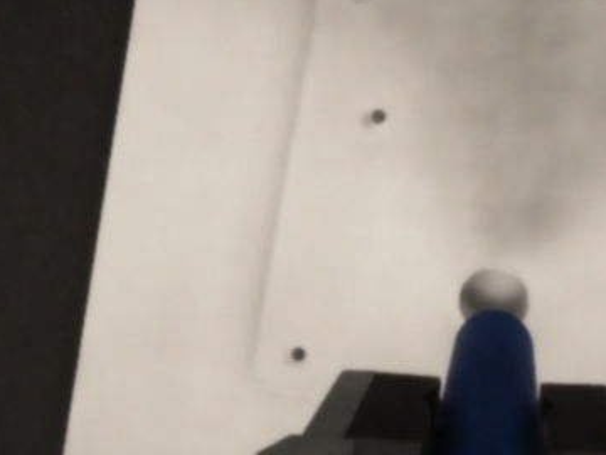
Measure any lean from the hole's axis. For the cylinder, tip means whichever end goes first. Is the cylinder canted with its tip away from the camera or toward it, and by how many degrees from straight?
Tip away from the camera, 6.9°
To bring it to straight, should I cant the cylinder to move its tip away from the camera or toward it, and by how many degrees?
Tip toward the camera, 6.9°
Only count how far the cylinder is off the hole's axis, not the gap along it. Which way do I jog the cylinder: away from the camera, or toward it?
away
